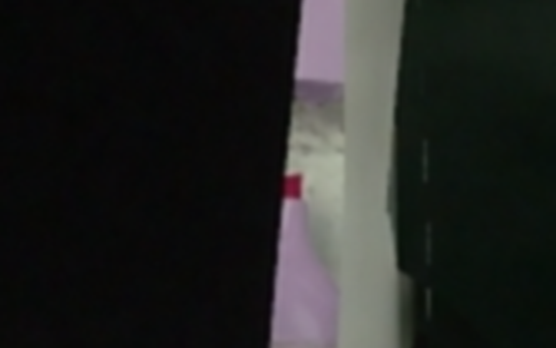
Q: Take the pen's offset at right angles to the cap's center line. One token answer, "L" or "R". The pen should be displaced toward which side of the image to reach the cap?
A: R
